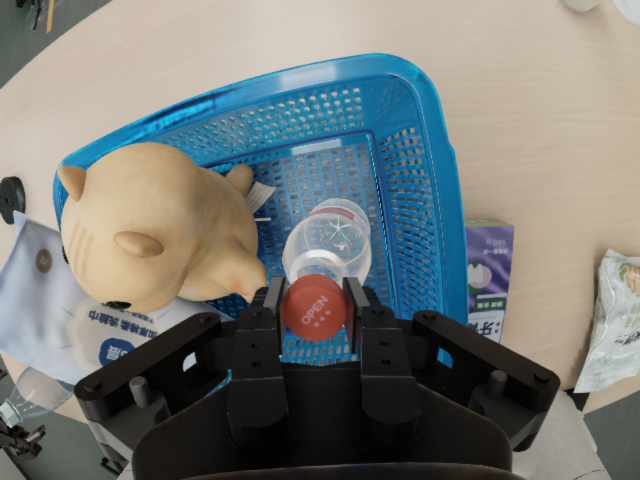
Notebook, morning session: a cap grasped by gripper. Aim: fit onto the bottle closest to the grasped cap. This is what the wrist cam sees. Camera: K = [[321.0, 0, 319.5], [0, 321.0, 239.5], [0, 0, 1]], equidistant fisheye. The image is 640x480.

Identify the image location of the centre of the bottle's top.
(319, 278)

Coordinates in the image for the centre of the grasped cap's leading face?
(315, 302)

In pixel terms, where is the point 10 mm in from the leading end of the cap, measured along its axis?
(315, 310)

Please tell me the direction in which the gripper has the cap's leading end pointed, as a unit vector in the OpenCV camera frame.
[-0.03, -0.20, 0.98]

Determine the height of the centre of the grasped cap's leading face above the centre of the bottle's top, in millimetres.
18

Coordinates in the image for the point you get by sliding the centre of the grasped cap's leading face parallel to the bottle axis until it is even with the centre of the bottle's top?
(319, 288)

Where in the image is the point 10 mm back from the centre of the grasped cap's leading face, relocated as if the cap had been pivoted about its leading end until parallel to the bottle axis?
(311, 310)

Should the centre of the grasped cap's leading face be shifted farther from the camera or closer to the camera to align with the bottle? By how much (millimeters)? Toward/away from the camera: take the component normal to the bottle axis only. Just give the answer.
5 mm closer

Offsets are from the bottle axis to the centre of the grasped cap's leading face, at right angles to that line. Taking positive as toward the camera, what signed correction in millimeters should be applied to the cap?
+5 mm

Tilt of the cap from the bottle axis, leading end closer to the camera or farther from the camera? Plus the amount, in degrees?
5 degrees farther

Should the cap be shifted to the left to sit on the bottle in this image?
Yes

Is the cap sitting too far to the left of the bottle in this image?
No

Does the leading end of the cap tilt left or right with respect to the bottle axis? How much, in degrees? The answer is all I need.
8 degrees left

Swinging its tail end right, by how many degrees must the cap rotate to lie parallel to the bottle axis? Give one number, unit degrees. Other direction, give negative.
-8

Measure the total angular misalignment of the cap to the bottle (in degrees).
9
